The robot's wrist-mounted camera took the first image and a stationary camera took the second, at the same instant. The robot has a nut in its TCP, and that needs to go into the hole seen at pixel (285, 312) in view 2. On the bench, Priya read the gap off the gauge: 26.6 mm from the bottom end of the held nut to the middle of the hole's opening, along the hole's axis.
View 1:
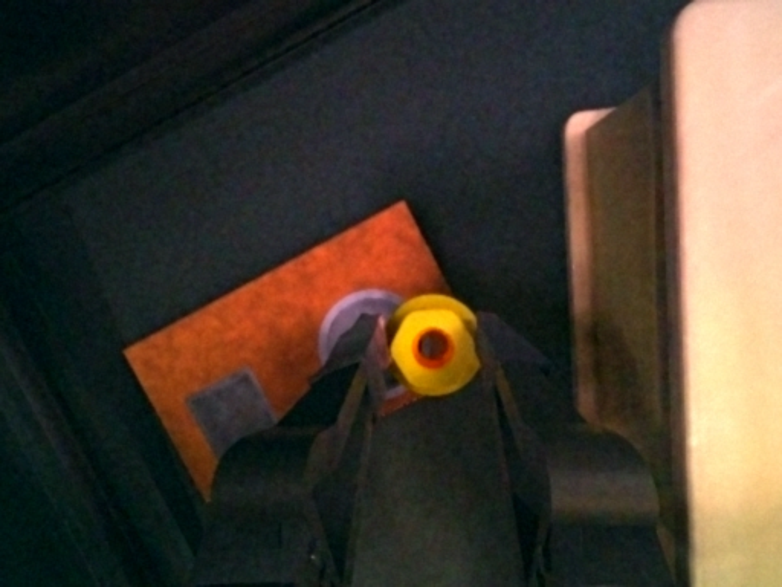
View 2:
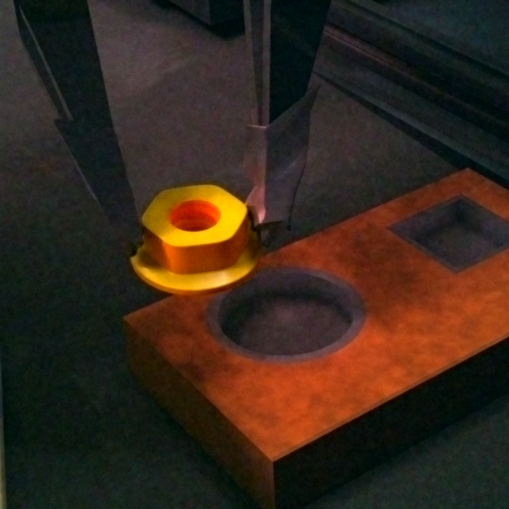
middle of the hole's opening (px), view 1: (373, 345)
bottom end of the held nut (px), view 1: (433, 344)
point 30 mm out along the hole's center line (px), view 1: (364, 361)
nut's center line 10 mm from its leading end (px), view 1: (432, 347)
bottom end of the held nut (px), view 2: (197, 253)
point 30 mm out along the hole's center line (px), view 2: (282, 221)
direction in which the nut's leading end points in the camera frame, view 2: [0.01, 0.78, 0.63]
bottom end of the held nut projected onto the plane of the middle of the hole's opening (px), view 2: (204, 334)
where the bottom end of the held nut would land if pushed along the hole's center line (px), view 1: (432, 331)
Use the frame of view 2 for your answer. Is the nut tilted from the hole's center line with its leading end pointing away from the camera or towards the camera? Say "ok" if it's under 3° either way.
away
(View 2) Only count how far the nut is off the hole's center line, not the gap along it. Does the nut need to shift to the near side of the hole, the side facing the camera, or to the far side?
far
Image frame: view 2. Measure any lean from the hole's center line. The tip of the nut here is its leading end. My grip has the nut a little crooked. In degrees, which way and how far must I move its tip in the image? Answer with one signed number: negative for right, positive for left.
-2°
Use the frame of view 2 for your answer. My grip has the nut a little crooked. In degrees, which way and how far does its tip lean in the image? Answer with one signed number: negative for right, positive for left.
2°
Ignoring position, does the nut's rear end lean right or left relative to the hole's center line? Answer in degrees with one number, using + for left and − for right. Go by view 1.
1
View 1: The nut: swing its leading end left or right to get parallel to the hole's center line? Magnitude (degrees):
1° left
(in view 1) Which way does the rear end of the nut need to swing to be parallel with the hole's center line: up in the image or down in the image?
down
